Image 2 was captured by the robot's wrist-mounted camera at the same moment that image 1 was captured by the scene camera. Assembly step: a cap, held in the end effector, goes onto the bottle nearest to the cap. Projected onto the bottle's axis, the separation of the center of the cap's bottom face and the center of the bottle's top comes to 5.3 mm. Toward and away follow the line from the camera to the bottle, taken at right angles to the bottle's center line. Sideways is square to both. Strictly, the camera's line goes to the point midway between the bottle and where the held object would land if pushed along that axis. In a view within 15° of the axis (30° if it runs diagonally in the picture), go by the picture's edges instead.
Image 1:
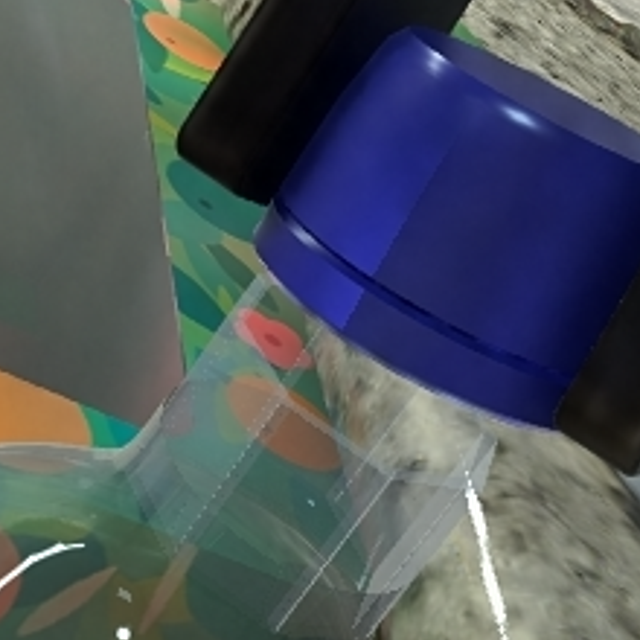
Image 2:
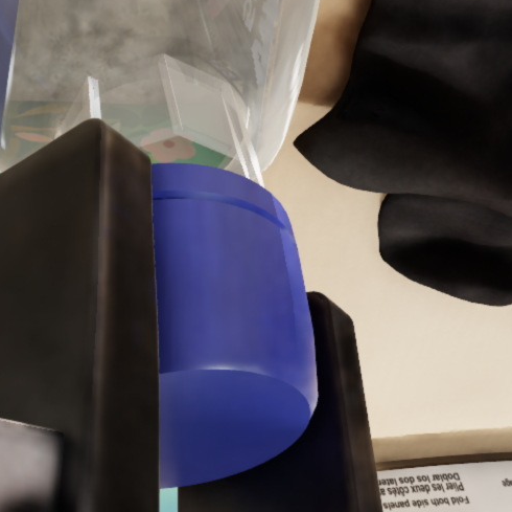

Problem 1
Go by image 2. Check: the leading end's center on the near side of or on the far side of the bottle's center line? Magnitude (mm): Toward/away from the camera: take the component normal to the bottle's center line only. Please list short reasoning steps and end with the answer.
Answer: Image 2: leading end at [151, 253], bottle at [165, 218]
Image 1: leading end at [422, 333], bottle at [367, 379]
Let g be the gap along the axis, d the offset away from image 2's camera, and s the offset to the right in image 2
s ≈ -2.2 mm
In image 2 it looks 3.7 mm out along the axis: 0.63 g + 0.77 d + 0.02 s = 3.7
In image 1 it looks 5.6 mm out along the axis: 0.91 g + 0.32 d - 0.27 s = 5.6
Solving: g = 5.3 mm, d = 0.5 mm
Answer: far side, 0.5 mm
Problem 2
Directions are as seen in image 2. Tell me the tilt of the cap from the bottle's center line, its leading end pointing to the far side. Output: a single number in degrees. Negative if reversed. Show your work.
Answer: Leading end at [151, 253]
20 mm back along its center line: [176, 421]
If it were straight, that would be at [173, 398]
The difference has a component of 26.4 px to the far side
At about 6.74 px/mm, that's 26.4 / 6.74 = 3.9 mm
Its back end leans asin(3.9 / 20) = 11° that way, so its leading end points to the near side
Answer: -11
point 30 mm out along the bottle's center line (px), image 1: [581, 86]
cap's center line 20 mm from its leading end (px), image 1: [541, 116]
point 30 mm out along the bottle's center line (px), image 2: [204, 435]
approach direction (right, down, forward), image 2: [-0.10, -0.58, 0.81]
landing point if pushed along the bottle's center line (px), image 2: [147, 223]
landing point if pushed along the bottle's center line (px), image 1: [387, 382]
